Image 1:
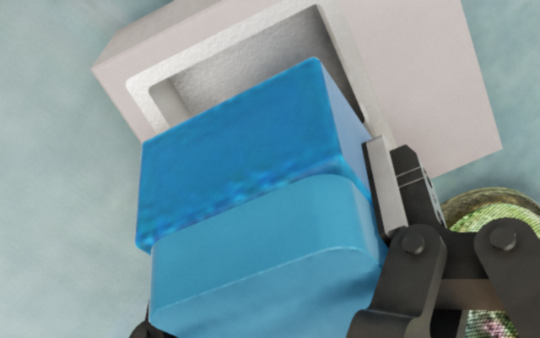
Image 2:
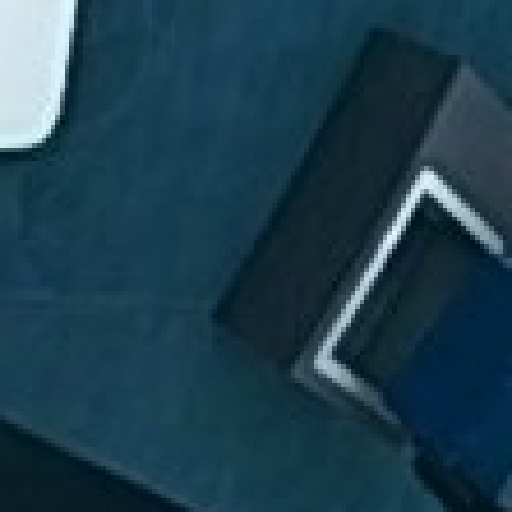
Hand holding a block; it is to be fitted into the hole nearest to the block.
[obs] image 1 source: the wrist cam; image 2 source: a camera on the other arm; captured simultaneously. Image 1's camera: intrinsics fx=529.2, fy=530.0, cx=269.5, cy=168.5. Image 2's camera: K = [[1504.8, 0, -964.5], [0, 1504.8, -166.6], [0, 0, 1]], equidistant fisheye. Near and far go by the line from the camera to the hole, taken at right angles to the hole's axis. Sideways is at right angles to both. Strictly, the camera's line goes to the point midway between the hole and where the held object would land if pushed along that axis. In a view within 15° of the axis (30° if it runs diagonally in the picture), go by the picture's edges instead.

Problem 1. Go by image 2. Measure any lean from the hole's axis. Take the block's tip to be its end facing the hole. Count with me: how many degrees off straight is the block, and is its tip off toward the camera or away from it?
21 degrees, toward the camera.
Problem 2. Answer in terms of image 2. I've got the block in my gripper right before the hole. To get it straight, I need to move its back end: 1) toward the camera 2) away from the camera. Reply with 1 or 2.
1
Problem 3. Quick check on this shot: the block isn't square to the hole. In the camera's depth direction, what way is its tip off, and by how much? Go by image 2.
Toward the camera, 21°
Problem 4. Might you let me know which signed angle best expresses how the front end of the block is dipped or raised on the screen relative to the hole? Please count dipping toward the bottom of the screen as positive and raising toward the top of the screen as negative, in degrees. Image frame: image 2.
-9°
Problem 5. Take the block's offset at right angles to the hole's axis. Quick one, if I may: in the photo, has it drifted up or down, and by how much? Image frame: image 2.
Down, 1.2 mm
